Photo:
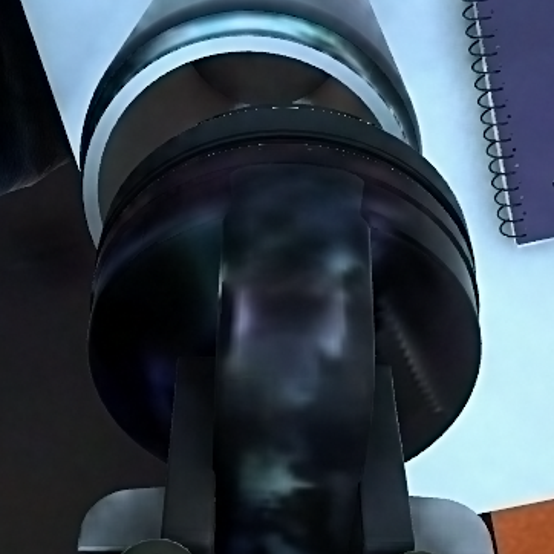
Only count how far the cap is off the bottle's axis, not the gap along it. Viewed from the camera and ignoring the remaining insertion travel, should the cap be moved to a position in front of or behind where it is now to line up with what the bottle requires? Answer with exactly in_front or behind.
in_front

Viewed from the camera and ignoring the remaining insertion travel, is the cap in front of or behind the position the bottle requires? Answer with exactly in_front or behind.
behind

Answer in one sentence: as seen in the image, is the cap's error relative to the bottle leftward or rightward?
Its error is rightward.

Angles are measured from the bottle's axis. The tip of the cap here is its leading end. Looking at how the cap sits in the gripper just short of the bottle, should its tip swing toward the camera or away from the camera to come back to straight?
Its tip should swing 13° away from the camera.

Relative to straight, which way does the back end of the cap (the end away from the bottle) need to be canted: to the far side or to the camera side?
Camera side

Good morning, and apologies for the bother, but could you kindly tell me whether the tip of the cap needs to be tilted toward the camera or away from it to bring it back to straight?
Away
